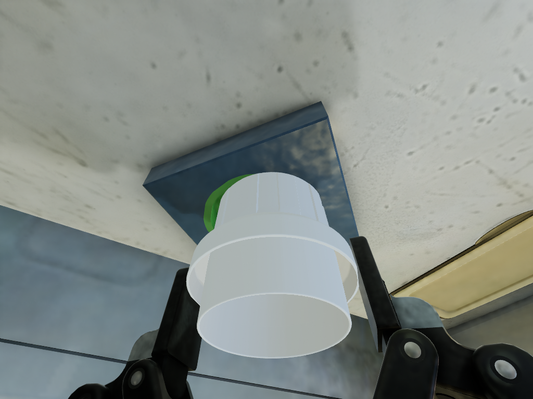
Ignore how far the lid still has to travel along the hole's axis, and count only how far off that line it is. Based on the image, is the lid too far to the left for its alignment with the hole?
No
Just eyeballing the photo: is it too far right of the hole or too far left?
It's too far right.
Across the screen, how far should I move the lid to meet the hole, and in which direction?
5.0 mm to the left
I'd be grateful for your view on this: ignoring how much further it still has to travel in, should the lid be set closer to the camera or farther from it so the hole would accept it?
farther
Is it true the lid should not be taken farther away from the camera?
No
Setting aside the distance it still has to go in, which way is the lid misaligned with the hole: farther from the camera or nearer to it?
Nearer
